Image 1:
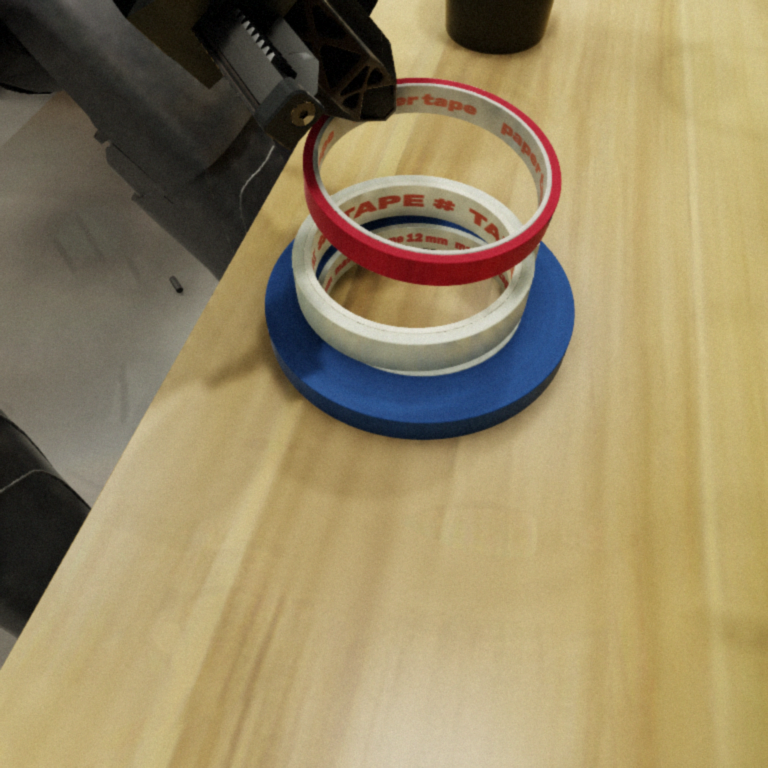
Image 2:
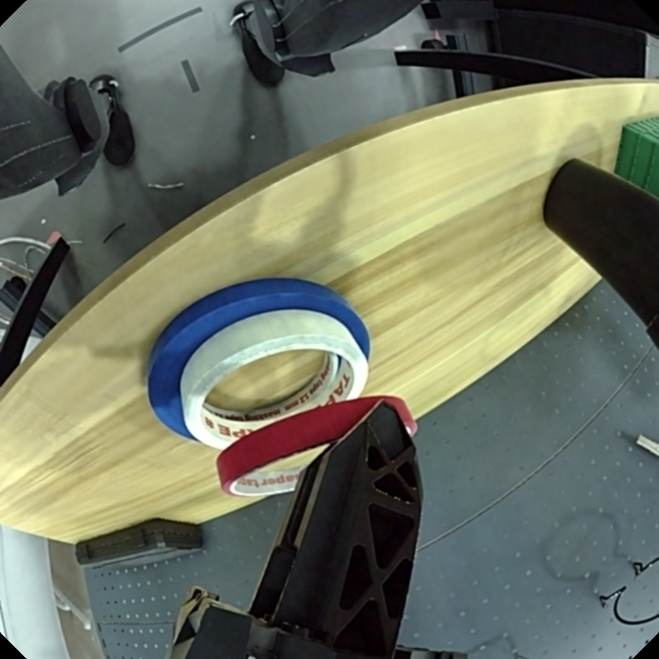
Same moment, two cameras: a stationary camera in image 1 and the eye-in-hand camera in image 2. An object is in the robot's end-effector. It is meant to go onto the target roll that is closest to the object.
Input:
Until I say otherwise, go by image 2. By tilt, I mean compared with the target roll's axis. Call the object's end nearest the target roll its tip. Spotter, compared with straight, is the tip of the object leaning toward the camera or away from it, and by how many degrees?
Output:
Toward the camera, 7°
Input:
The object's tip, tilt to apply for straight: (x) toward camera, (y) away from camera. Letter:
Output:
y
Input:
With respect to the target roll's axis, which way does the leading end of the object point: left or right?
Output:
right
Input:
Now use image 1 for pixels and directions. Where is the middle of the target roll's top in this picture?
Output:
(416, 249)
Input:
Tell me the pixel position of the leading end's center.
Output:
(428, 187)
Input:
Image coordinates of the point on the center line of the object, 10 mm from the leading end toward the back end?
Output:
(432, 164)
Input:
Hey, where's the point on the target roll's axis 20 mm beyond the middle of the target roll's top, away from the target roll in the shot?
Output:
(418, 205)
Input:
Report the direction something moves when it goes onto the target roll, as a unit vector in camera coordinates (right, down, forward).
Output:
[0.00, 0.58, 0.81]
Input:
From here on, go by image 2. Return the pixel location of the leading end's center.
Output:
(314, 444)
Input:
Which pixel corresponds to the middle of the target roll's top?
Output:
(283, 406)
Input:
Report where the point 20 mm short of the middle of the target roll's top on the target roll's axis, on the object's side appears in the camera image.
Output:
(297, 443)
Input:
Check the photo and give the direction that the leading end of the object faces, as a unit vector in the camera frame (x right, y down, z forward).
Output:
[-0.33, -0.76, 0.56]
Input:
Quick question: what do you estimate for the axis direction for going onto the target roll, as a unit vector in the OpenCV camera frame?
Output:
[-0.39, -0.67, 0.64]
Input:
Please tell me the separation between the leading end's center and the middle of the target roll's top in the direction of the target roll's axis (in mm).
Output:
23
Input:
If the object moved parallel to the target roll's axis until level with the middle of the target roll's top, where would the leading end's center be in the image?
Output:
(296, 401)
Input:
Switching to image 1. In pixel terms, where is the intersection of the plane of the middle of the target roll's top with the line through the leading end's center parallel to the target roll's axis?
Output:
(425, 238)
